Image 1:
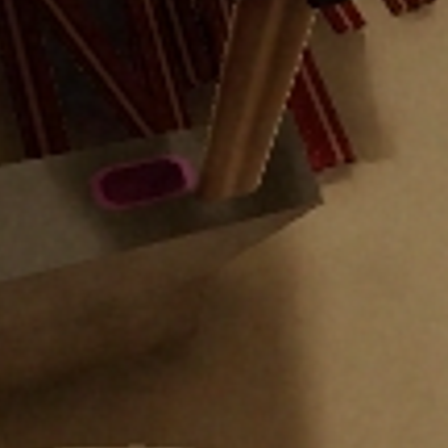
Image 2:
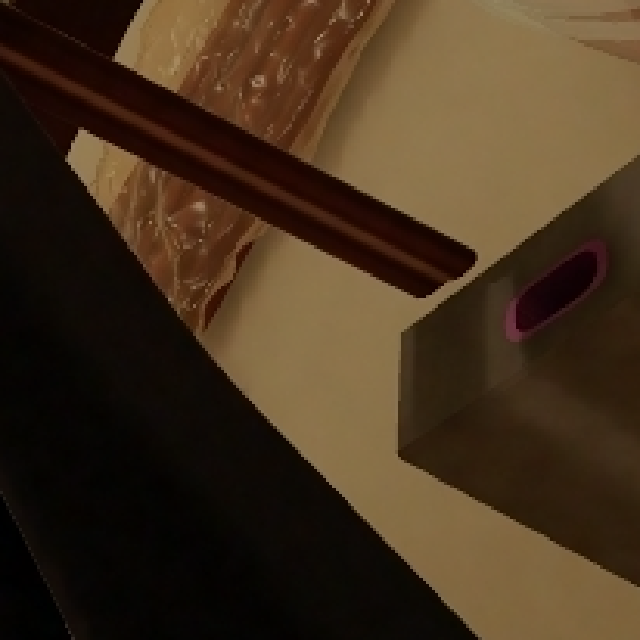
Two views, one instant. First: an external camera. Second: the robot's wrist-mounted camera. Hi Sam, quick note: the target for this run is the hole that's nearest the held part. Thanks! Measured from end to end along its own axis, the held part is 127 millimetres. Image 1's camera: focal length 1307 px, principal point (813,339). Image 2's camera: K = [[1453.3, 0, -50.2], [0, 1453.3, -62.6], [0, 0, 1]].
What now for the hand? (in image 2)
Swing the held part's rear end 11 degrees to the far side, pivoting on its leading end. Move the held part 2.6 mm toward the top of the picture and 6.6 mm to the near side. Then guide it straight in.
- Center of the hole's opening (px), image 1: (143,181)
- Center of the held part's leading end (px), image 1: (227,190)
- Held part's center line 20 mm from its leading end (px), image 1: (246,117)
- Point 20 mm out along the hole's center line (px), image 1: (190,135)
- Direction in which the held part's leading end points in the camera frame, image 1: [-0.47, 0.22, 0.85]
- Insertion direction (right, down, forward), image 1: [-0.61, 0.11, 0.78]
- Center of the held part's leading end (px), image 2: (445,274)
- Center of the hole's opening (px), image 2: (554,291)
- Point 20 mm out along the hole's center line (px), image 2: (294,147)
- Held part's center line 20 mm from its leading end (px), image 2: (215,156)
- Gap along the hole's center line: 3.7 mm
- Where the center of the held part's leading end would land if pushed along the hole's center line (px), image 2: (490,299)
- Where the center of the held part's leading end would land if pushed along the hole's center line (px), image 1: (217,197)

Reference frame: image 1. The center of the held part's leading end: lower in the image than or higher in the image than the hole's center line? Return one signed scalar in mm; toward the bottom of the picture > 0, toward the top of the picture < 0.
0.5

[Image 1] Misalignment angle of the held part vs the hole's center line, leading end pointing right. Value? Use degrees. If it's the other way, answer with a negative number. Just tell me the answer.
9

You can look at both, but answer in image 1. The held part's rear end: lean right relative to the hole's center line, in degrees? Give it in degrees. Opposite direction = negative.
-9
